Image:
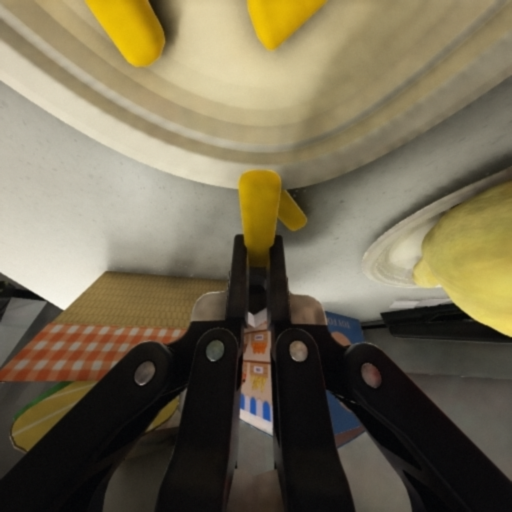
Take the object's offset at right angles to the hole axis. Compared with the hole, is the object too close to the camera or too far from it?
Too far

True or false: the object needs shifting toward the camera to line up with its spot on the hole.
True

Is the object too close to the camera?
No.

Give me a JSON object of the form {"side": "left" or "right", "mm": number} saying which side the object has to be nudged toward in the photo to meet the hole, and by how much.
{"side": "left", "mm": 3}

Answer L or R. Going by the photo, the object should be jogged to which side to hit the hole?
L

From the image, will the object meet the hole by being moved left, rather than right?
Yes
